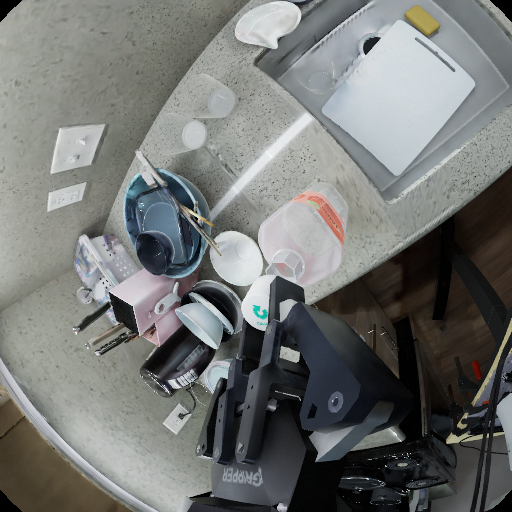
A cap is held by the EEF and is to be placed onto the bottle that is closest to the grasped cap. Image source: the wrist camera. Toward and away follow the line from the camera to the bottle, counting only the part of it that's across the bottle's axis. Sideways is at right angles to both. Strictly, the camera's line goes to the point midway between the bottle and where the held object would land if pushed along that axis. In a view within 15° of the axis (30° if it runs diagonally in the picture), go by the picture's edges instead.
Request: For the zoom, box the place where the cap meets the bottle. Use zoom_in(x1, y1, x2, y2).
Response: zoom_in(230, 240, 330, 340)
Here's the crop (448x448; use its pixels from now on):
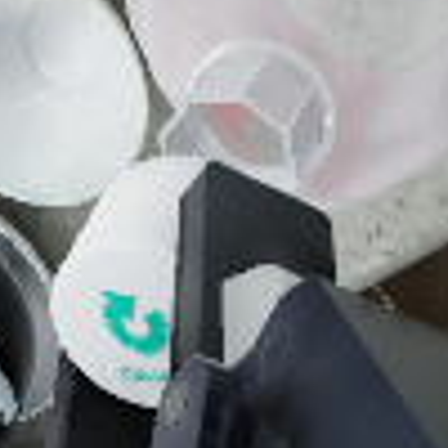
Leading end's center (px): (194, 245)
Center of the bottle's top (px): (226, 159)
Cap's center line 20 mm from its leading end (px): (153, 317)
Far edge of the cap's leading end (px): (151, 310)
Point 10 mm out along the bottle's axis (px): (209, 184)
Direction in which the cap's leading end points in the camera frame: [0.36, -0.39, 0.85]
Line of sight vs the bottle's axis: 33 deg
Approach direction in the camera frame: [0.39, -0.38, 0.84]
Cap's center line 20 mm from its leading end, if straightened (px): (149, 316)
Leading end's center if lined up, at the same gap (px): (166, 248)
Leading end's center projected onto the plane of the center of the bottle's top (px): (251, 155)
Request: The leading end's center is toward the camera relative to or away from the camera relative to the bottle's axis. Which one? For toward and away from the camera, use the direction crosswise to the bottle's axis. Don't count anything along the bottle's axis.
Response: Toward
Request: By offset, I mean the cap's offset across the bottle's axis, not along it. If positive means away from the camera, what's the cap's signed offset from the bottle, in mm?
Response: -3.6 mm
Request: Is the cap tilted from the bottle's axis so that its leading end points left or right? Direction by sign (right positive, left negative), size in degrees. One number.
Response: -2
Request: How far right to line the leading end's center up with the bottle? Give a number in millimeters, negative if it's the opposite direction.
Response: -3.5
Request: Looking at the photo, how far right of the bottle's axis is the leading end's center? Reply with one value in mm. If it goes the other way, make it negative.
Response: +3.5
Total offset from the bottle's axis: 5.1 mm
